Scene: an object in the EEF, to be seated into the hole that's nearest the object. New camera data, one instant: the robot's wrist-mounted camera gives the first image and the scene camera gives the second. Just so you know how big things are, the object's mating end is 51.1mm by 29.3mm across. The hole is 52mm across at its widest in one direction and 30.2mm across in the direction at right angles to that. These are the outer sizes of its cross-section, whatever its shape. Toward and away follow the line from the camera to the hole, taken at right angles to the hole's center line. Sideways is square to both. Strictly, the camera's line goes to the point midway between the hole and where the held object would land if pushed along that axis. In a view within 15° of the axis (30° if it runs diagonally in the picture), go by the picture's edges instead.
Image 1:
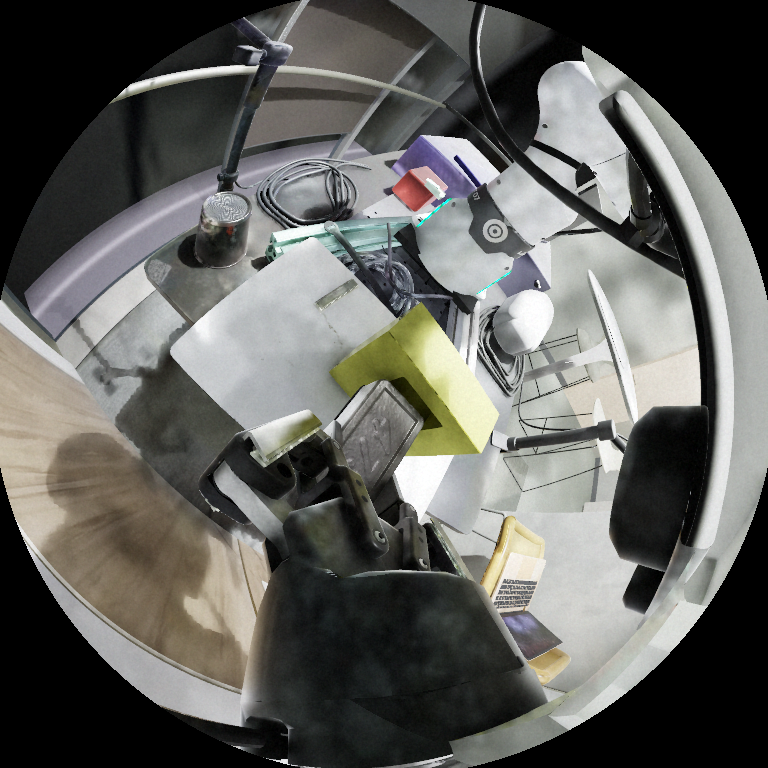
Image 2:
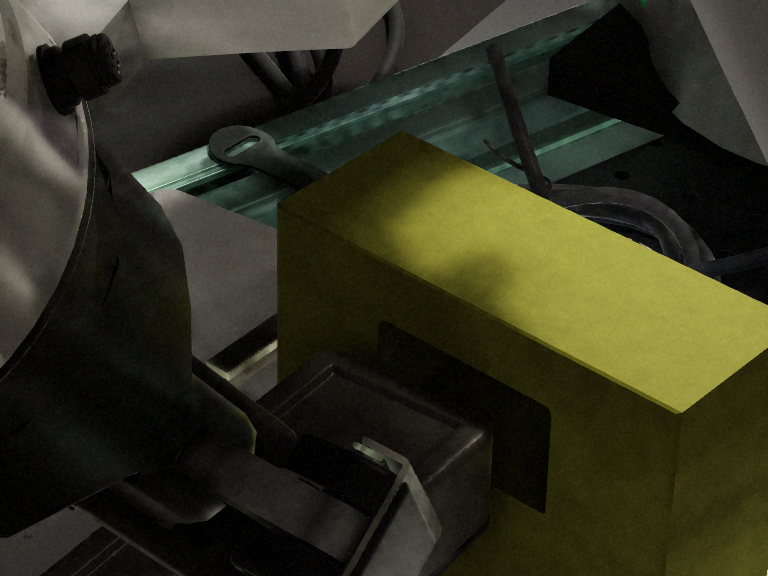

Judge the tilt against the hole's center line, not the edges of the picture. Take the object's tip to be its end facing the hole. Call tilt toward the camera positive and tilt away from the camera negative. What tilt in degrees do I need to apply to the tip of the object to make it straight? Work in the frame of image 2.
+2°

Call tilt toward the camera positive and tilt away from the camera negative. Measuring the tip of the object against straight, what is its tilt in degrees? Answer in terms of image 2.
-2°

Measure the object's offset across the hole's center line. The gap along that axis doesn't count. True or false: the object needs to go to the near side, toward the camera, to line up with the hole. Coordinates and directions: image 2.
True

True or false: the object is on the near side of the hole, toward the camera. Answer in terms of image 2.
False

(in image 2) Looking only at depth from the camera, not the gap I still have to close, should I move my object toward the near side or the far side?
Toward the near side.

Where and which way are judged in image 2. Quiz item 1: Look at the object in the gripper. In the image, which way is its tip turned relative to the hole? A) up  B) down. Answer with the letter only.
A

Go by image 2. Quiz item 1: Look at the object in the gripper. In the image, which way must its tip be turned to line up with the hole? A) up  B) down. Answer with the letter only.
B
